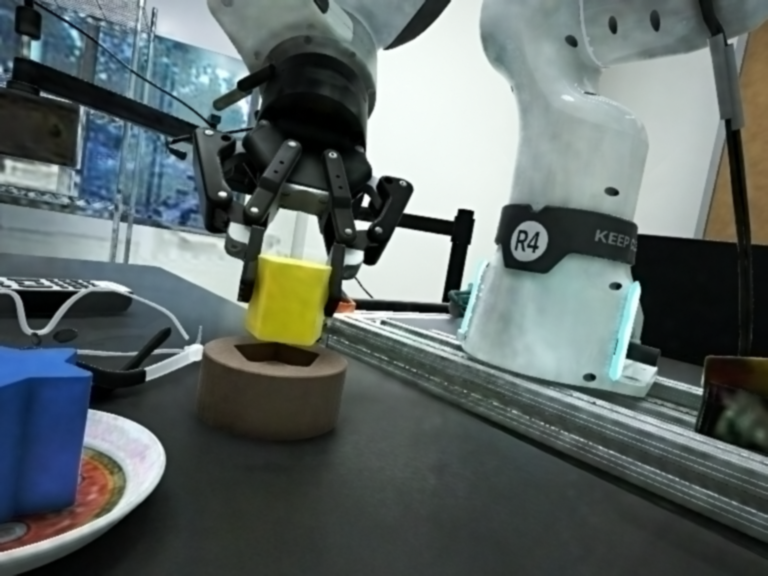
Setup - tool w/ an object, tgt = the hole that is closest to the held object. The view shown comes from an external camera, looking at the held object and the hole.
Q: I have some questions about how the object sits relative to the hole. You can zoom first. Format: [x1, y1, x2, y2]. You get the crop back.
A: [190, 240, 350, 400]
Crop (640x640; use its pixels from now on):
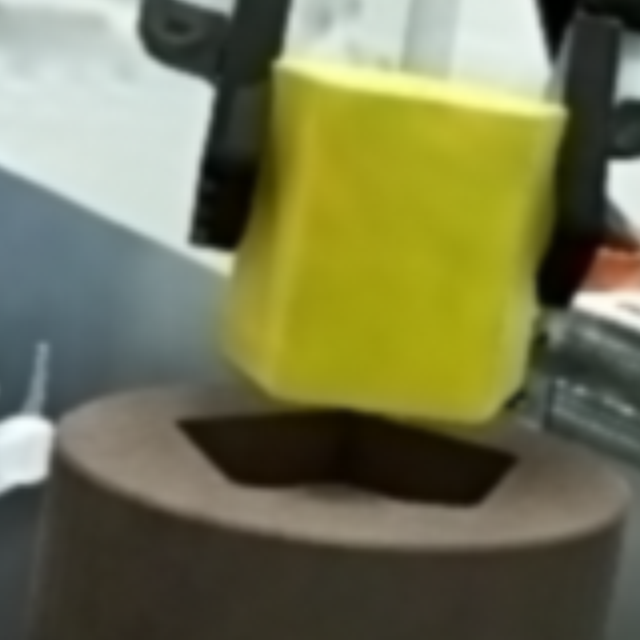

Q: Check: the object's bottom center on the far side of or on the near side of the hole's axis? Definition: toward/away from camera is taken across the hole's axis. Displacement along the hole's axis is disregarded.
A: far side
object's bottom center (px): [374, 381]
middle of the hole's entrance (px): [352, 453]
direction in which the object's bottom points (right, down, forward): [-0.18, 0.98, 0.09]
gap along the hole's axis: 9 mm
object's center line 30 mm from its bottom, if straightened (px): [408, 157]
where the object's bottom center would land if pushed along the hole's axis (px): [364, 447]
